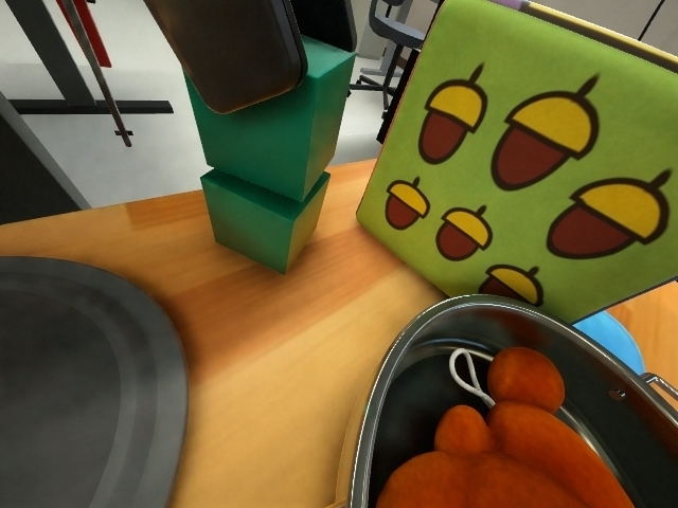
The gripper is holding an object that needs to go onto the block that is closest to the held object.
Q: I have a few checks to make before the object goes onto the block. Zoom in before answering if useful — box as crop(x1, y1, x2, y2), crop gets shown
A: crop(150, 30, 410, 290)
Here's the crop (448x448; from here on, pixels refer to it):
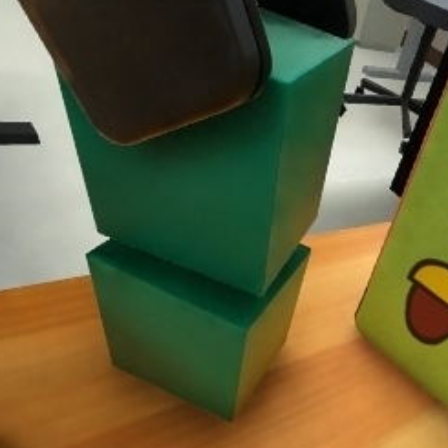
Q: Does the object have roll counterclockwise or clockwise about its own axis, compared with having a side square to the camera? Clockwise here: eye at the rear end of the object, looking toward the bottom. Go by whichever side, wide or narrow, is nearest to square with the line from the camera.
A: clockwise
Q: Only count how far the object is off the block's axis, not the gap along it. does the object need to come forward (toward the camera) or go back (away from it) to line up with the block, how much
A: forward, 4.2 mm
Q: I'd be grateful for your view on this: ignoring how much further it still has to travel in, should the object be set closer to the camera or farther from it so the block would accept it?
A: closer
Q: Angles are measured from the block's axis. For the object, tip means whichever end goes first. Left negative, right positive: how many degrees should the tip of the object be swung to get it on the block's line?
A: -3°
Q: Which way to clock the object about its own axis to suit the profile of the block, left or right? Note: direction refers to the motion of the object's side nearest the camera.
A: left
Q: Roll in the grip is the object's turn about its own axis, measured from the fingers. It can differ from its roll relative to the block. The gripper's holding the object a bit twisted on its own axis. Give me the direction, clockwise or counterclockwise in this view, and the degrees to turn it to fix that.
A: Clockwise, 2°
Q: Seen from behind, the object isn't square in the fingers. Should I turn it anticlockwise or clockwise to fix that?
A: clockwise
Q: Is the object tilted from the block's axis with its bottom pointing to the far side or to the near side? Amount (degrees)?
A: 0 deg
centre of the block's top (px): [212, 250]
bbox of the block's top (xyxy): [82, 187, 313, 331]
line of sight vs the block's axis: 54 deg
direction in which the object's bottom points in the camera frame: [-0.22, 0.59, 0.77]
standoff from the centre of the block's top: 2.7 mm
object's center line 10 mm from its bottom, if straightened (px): [224, 171]
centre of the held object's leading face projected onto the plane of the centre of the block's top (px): [219, 237]
